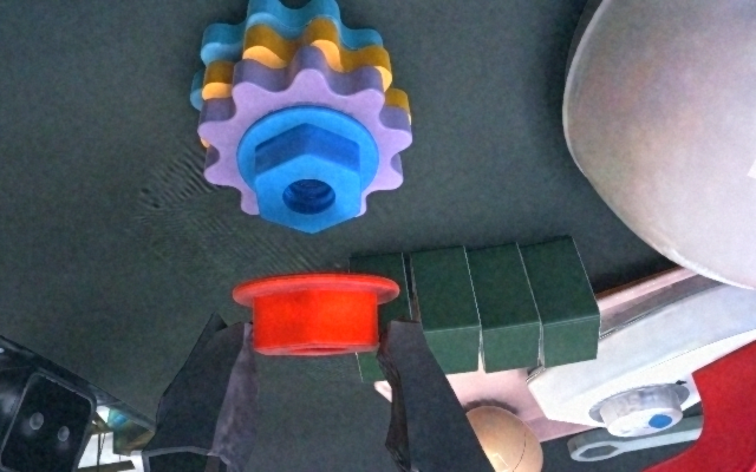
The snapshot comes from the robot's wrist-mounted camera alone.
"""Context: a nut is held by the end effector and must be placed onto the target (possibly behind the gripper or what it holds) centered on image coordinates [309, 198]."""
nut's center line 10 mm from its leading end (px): (317, 335)
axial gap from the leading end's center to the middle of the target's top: 23.9 mm
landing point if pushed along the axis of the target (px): (315, 203)
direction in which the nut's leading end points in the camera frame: [-0.04, -0.96, 0.26]
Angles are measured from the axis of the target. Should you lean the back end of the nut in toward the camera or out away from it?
toward
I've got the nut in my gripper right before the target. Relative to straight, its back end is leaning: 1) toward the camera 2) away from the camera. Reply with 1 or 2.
2
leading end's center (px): (317, 287)
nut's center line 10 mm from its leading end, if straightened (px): (318, 329)
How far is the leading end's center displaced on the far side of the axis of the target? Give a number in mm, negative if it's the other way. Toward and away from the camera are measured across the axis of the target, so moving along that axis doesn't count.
1.9
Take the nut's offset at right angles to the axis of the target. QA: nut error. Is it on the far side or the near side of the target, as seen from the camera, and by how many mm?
Far side, 1.9 mm
